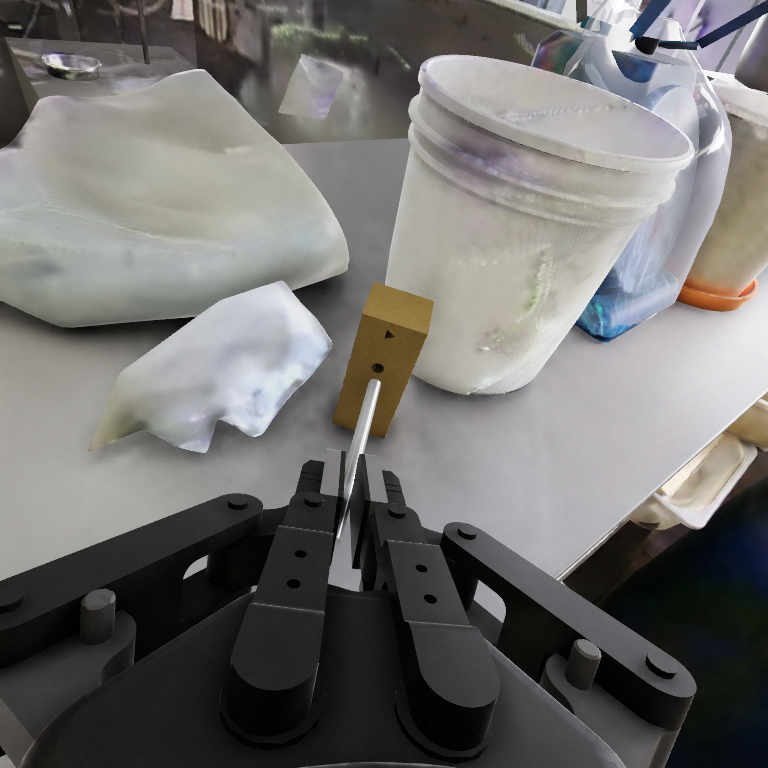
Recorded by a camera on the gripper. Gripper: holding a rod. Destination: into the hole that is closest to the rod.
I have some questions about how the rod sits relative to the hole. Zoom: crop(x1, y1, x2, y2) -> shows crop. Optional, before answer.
crop(300, 310, 430, 440)
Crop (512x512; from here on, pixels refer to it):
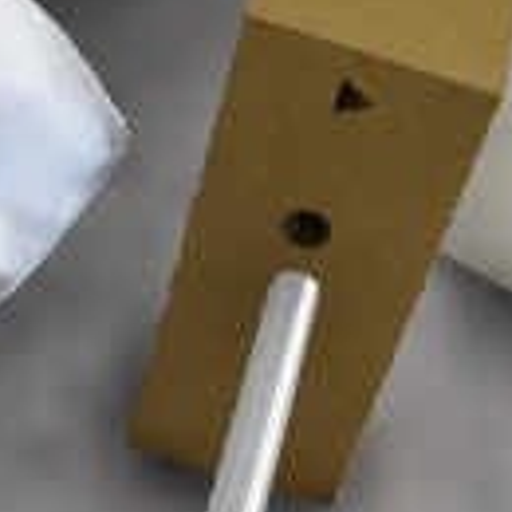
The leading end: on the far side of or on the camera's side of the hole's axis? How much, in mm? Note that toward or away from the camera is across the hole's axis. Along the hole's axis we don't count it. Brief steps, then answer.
Leading end at [294, 289], hole at [306, 229]
Gap along the axis ≈ 15.8 mm
Pushed straight in, it lands at [318, 204]
Its miss has a component of 27.2 px towards the camera
Scale that way ≈ 5.95 px/mm
Offset = 27.2 / 5.95 = 4.6 mm
=> camera's side, 4.6 mm
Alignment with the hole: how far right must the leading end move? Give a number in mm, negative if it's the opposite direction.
-0.7
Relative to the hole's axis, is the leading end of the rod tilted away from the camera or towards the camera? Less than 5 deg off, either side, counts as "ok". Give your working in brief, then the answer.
Leading end at [294, 289]
30 mm back along its center line: [245, 471]
If it were straight, that would be at [243, 476]
The difference has a component of 5.0 px towards the camera
At about 6.07 px/mm, that's 5.0 / 6.07 = 0.8 mm
Its rear end leans asin(0.8 / 30) = 2° that way, so its leading end points away from the camera
=> ok
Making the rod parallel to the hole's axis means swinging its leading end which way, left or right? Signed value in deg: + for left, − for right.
0
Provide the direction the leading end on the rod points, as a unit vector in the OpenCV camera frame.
[0.16, -0.65, 0.74]
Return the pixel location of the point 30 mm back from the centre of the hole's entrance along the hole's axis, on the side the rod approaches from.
[258, 397]
